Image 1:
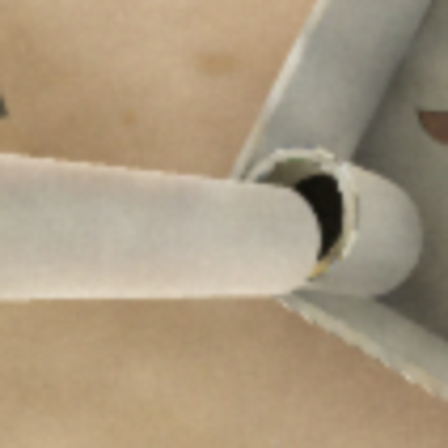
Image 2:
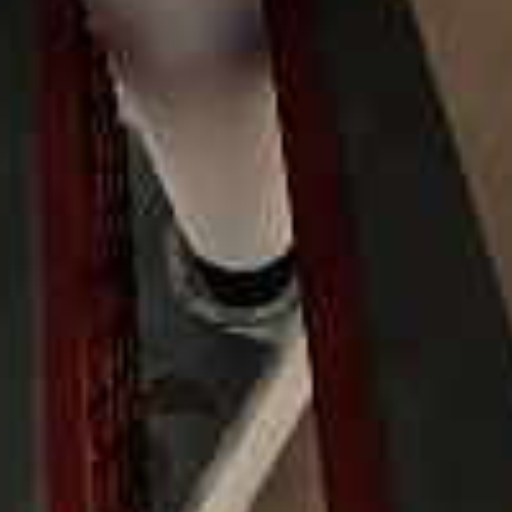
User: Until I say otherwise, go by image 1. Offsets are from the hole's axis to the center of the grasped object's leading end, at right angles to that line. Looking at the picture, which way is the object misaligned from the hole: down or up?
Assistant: Down
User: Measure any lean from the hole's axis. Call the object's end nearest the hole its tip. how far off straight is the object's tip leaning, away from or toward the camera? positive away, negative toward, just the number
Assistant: -7°
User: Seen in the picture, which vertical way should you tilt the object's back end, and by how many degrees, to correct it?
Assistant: Up, 7°
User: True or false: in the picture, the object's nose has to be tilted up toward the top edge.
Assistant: False
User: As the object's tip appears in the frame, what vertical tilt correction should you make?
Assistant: Tip tilted down
